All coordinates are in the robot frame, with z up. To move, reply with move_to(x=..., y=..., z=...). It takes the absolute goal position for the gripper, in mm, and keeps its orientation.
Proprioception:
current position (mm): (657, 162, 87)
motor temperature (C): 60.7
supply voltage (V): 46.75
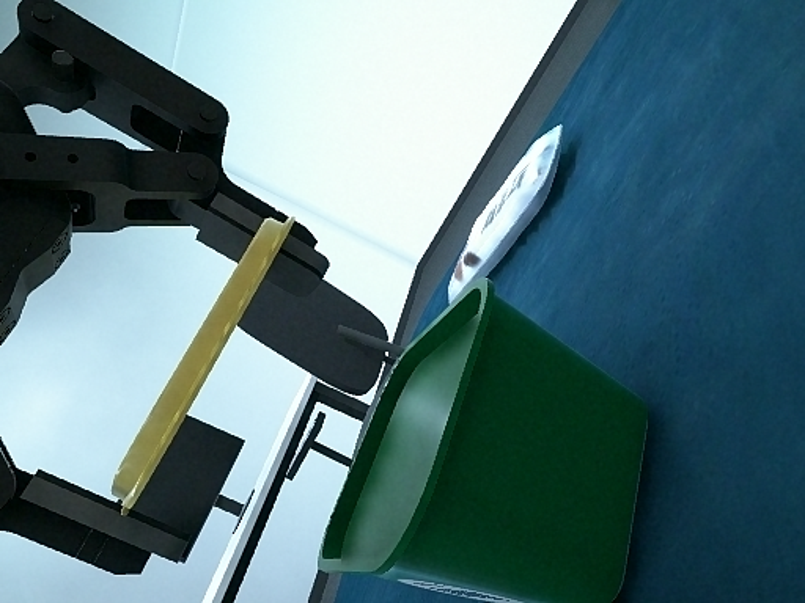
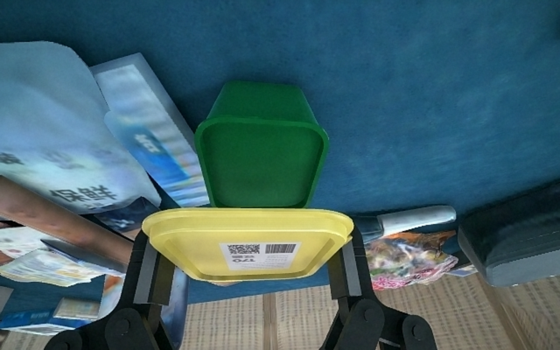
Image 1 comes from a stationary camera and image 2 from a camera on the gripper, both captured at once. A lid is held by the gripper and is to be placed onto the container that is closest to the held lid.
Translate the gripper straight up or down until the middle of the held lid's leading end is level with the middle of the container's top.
move_to(x=657, y=162, z=35)
